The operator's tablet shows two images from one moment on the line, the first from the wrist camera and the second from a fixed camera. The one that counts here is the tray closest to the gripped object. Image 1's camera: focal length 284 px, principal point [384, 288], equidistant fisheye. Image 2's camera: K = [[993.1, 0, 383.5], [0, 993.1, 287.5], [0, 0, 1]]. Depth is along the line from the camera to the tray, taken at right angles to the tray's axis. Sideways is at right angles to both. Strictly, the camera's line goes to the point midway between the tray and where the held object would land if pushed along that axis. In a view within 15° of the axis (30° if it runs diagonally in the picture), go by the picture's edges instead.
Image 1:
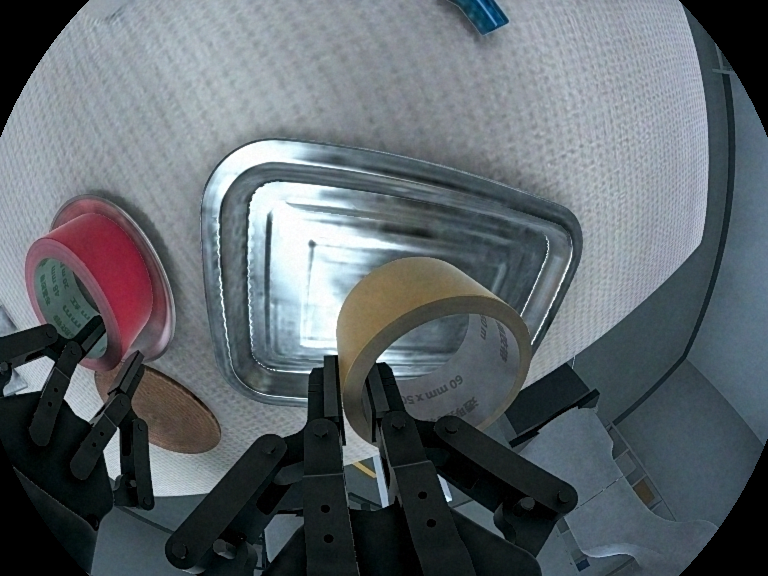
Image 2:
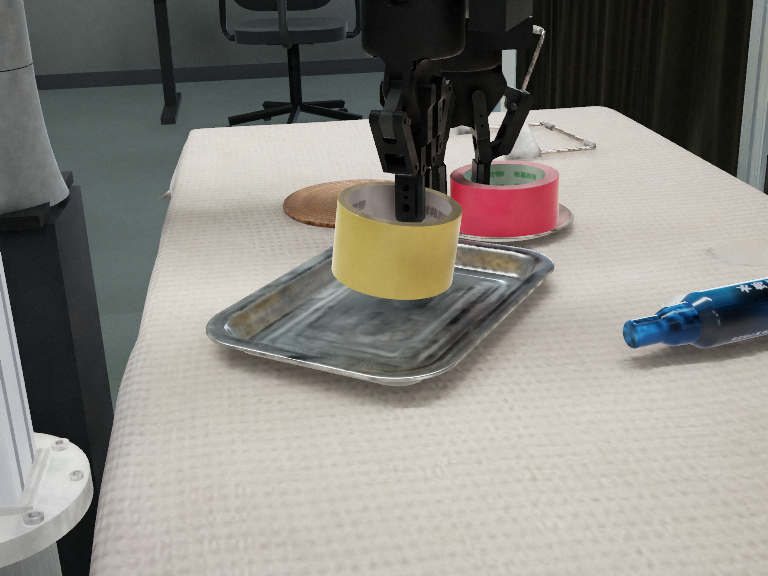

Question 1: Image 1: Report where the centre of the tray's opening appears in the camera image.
[411, 317]

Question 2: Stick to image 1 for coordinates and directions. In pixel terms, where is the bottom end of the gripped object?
[412, 330]

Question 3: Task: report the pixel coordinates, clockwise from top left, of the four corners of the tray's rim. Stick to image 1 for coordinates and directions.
[223, 159], [582, 232], [502, 392], [237, 392]

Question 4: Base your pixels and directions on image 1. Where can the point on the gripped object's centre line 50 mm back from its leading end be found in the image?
[442, 382]

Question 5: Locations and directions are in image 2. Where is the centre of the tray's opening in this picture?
[391, 290]

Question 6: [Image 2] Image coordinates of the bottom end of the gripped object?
[392, 273]

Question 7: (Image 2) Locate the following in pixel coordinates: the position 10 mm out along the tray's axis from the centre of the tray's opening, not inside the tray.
[390, 278]

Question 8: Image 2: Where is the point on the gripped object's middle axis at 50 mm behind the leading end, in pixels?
[399, 211]

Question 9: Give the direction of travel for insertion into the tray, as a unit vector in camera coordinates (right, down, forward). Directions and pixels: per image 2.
[0.03, 0.93, 0.37]

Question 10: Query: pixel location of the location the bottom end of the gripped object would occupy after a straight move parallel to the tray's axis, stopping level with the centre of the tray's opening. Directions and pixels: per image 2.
[392, 289]

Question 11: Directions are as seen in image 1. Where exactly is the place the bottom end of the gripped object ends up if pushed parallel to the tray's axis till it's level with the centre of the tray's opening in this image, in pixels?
[407, 318]

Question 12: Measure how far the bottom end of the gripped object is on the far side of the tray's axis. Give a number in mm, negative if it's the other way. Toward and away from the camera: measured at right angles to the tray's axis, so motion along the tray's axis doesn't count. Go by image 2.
3

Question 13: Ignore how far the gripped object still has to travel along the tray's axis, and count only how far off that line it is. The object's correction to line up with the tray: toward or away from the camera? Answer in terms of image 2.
Toward

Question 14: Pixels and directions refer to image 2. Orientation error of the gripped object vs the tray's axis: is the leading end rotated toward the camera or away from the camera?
away

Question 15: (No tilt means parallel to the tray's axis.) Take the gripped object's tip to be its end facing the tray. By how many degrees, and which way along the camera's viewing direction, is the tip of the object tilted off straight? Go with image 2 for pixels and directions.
3° away from the camera

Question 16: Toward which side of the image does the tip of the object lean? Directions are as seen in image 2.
Left

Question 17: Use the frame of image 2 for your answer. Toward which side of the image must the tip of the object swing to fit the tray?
Right

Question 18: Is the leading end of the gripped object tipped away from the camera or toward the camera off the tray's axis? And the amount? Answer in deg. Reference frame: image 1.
away, 7°
